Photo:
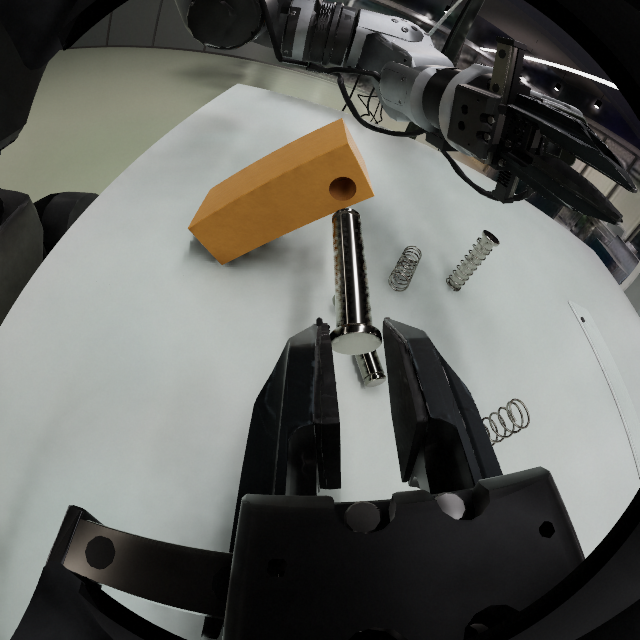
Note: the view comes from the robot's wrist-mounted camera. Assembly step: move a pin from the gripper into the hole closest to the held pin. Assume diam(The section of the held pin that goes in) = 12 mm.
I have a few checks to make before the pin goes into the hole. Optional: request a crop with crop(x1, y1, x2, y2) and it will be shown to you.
crop(270, 140, 440, 310)
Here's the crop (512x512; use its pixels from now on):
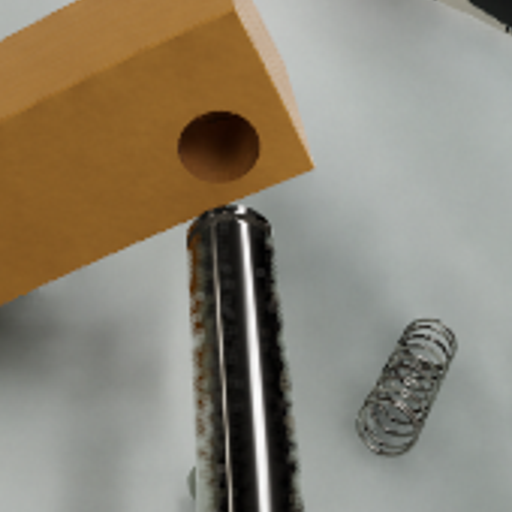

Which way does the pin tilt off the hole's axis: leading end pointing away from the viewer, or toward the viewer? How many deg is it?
toward, 10°

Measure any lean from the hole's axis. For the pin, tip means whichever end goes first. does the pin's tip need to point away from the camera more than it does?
yes

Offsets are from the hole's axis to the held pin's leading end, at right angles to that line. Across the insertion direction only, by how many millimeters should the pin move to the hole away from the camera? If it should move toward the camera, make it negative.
+2.3 mm

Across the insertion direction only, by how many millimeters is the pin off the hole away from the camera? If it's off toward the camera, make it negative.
-2.3 mm
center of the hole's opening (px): (219, 147)
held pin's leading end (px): (229, 234)
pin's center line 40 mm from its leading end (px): (248, 472)
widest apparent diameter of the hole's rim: 83 px
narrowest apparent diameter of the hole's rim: 72 px
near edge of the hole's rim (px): (214, 111)
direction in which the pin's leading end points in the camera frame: [-0.01, -0.87, 0.49]
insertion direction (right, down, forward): [0.01, -0.77, 0.64]
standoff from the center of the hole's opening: 31.9 mm
